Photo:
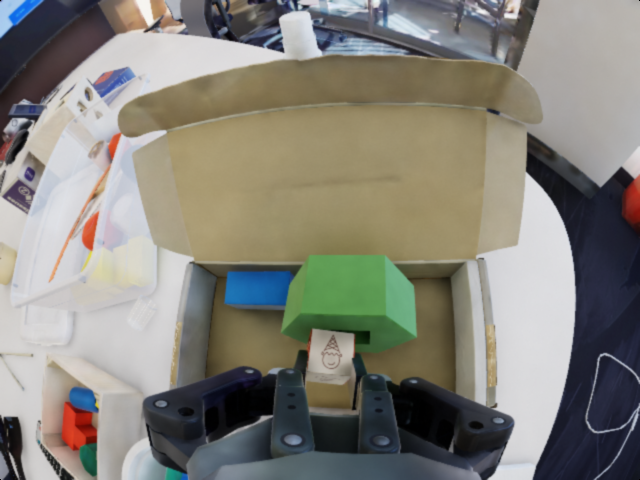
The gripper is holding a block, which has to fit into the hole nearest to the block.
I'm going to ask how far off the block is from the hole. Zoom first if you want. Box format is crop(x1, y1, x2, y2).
crop(260, 290, 400, 430)
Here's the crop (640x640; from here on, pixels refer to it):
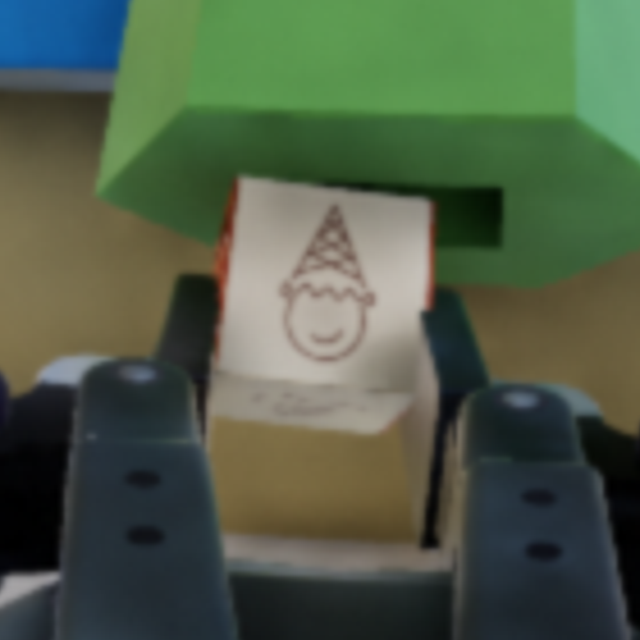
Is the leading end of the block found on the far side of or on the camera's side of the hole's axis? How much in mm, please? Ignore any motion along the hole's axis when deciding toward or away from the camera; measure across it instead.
Can't tell exactly from this view: probably between 8.0 mm to the camera's side and 2.0 mm to the far side. A closer look or another angle would help.
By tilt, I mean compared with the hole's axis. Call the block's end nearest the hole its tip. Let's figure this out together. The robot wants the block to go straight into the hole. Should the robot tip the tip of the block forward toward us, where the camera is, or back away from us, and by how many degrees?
Forward toward us, 4 degrees.
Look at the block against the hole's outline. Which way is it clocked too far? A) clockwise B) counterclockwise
A
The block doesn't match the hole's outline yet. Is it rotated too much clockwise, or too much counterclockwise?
It's rotated too much clockwise.
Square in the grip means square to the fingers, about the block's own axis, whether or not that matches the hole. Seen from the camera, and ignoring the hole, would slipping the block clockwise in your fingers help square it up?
No
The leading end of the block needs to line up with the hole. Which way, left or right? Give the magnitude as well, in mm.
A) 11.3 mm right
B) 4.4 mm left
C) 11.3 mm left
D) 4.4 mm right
A
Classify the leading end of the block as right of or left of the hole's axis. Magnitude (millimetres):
Left, 11.3 mm
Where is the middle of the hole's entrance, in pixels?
(399, 217)
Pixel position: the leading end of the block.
(320, 222)
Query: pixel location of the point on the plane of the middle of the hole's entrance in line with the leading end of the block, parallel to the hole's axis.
(321, 207)
